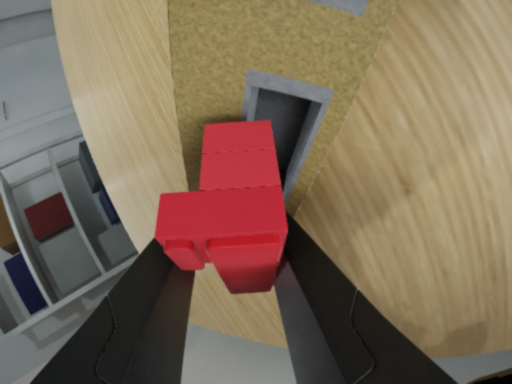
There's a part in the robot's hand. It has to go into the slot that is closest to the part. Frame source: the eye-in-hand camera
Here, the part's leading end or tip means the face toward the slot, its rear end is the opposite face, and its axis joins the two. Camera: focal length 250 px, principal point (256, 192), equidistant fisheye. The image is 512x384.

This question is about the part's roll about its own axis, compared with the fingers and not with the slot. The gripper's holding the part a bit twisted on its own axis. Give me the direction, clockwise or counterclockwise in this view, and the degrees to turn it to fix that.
Clockwise, 4°
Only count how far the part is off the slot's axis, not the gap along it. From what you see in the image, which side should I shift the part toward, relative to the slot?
The right
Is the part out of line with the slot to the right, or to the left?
left
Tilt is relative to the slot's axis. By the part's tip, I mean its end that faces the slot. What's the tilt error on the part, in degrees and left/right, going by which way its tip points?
16° left
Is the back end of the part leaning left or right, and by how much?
Right, 16°
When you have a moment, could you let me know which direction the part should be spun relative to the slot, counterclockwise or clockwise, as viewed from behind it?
Clockwise
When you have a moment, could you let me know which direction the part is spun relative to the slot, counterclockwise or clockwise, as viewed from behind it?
Counterclockwise
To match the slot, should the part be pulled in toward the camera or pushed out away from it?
Pulled in
